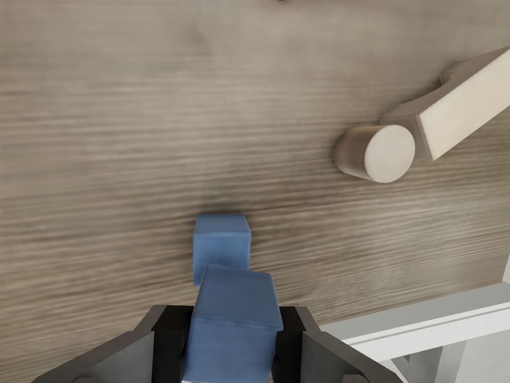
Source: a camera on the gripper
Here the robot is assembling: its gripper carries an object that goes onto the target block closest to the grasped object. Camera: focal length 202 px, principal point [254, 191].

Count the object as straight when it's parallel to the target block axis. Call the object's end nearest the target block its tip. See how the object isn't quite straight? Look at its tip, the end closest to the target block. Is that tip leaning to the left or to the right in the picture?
Right
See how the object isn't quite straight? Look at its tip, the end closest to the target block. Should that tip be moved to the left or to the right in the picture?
Left
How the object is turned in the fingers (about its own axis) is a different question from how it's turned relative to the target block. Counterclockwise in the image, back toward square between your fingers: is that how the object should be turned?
Yes
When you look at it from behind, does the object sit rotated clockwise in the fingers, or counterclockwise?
clockwise
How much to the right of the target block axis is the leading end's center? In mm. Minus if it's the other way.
4
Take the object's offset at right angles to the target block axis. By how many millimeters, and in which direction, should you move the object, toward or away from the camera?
9 mm toward the camera
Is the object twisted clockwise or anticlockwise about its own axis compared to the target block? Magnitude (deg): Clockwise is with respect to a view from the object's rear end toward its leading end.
9° clockwise
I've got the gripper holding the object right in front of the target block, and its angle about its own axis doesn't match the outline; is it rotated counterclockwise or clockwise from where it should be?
It's rotated 9° clockwise from where it should be.
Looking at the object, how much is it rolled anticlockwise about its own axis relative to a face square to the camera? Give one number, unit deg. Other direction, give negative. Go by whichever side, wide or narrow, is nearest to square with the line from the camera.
-8
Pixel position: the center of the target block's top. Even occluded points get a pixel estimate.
[222, 260]
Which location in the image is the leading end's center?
[233, 293]
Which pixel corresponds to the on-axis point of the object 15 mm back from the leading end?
[231, 322]
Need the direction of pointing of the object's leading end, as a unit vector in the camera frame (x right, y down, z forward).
[-0.05, -0.27, 0.96]
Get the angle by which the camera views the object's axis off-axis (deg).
42
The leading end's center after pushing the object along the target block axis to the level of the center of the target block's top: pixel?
[231, 274]
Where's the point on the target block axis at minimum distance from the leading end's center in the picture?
[222, 278]
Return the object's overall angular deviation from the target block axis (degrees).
7
